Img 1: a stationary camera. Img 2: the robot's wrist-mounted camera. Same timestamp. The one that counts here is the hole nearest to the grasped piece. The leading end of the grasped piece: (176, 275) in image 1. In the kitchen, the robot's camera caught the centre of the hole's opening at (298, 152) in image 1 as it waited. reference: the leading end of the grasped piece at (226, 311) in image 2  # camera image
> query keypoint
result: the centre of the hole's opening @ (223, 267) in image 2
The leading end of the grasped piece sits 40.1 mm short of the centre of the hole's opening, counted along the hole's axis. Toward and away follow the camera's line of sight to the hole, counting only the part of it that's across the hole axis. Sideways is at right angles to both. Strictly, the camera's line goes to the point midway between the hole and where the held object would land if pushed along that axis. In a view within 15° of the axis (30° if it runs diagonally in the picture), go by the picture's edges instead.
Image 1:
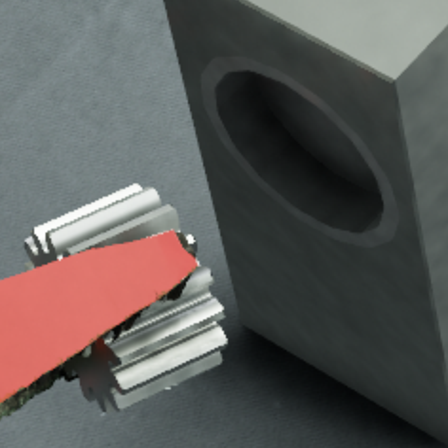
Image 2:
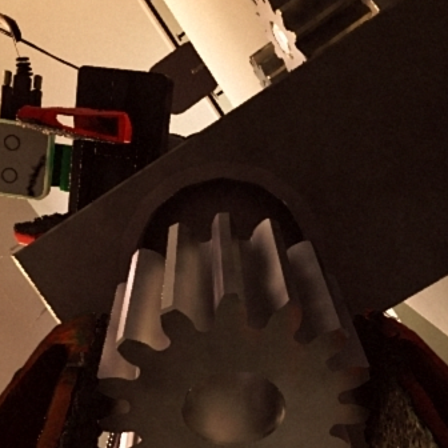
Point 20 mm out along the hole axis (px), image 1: (239, 213)
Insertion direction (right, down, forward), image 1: [0.63, -0.65, 0.43]
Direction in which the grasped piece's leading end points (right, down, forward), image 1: [0.85, -0.37, 0.37]
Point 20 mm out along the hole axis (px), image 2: (223, 284)
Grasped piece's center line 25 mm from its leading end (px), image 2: (233, 409)
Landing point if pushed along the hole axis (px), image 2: (224, 270)
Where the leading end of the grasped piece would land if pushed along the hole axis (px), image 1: (295, 150)
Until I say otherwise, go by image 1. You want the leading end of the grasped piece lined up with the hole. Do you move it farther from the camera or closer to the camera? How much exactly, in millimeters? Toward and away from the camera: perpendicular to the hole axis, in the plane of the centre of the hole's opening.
Closer, 0.4 mm
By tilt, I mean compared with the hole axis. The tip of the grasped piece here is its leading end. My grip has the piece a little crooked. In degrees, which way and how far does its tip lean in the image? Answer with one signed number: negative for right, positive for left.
-20.6°
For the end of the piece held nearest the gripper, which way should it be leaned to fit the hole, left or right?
right
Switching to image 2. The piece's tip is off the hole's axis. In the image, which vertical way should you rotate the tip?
Down
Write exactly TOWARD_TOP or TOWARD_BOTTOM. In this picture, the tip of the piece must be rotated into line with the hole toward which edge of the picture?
TOWARD_BOTTOM
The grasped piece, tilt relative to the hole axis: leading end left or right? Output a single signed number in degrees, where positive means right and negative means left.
-1.9
